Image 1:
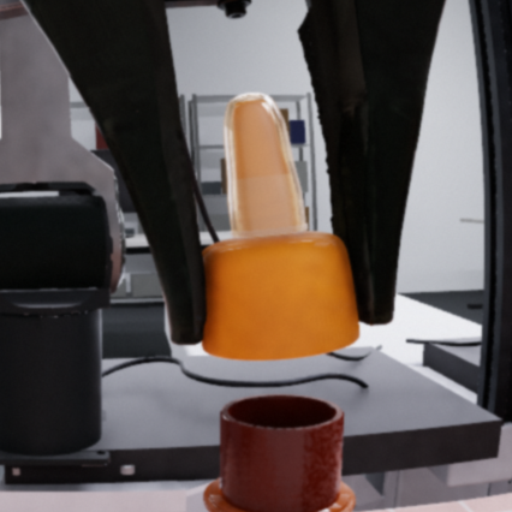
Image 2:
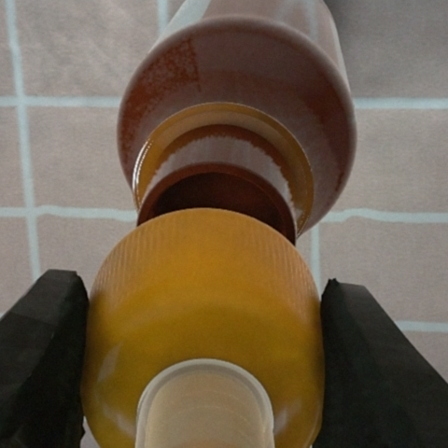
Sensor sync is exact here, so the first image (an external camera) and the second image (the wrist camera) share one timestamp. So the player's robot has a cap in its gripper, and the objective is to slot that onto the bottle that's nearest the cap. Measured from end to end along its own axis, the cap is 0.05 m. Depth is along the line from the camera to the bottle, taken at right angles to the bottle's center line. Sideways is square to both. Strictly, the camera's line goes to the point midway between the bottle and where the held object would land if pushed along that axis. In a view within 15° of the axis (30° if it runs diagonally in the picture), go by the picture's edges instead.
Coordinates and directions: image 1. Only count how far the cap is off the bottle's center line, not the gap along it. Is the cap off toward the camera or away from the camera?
away from the camera

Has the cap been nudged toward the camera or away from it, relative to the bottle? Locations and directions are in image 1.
Away from it

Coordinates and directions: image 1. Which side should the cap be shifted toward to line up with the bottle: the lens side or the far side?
the lens side

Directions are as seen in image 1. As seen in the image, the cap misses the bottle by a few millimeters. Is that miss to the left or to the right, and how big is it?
To the left, 1 mm

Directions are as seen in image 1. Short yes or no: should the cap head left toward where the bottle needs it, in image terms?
No

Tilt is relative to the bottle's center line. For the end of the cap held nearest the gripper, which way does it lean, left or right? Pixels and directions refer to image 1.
left

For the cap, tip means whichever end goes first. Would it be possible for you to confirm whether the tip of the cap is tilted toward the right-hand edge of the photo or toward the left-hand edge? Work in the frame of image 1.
It is tilted toward the right-hand edge.

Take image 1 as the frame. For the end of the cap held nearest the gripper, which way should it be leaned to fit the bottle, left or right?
right
